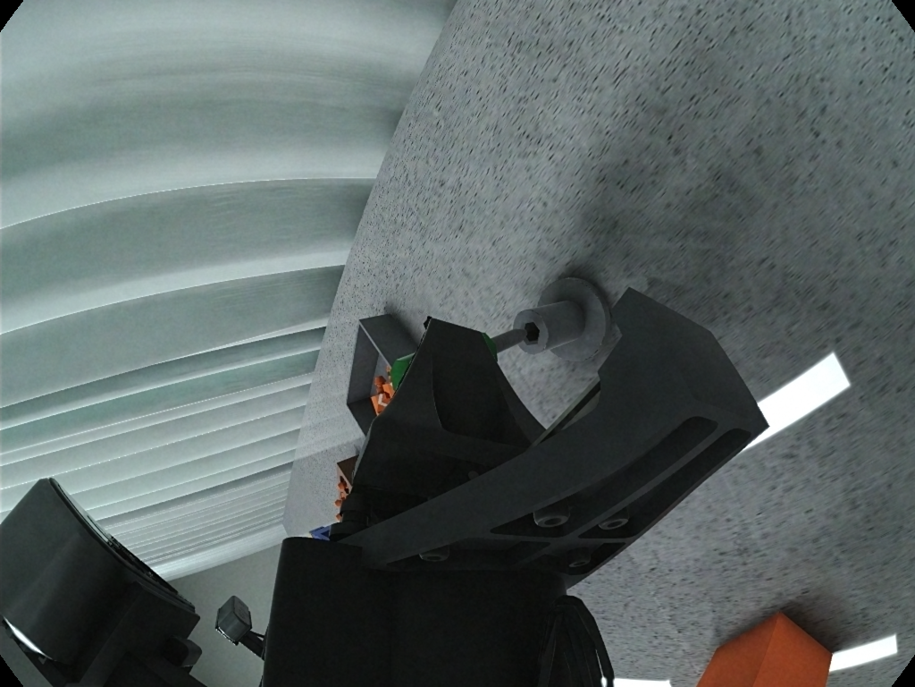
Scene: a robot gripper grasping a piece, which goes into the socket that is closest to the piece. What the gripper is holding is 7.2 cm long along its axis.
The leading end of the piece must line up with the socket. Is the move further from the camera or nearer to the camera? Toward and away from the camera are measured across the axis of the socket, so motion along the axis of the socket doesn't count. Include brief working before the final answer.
Leading end at [524, 332], socket at [529, 332]
Gap along the axis ≈ 5.5 mm
Pushed straight in, it lands at [532, 330]
Its miss has a component of 3.0 px nearer to the camera
Scale that way ≈ 1.57 px/mm
Offset = 3.0 / 1.57 = 1.9 mm
Final answer: further
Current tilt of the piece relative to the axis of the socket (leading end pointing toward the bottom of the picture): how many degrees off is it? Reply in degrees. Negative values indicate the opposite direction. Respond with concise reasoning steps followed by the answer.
Leading end at [524, 332]
20 mm back along its center line: [499, 343]
If it were straight, that would be at [494, 341]
The difference has a component of 3.5 px toward the bottom of the picture
At about 2.35 px/mm, that's 3.5 / 2.35 = 1.5 mm
Its rear end leans asin(1.5 / 20) = 4° that way, so its leading end points toward the top of the picture
Final answer: -4
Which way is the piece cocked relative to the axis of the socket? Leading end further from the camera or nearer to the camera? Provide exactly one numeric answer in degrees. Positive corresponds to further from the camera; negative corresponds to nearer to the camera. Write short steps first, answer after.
If it were straight, the piece would be seen about 42° from end-on
It's seen about 36° from end-on
Its rear end leans 42 - 36 = 6° nearer to the camera, so its leading end points further from the camera
Final answer: 6
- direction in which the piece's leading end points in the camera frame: [0.68, -0.26, 0.69]
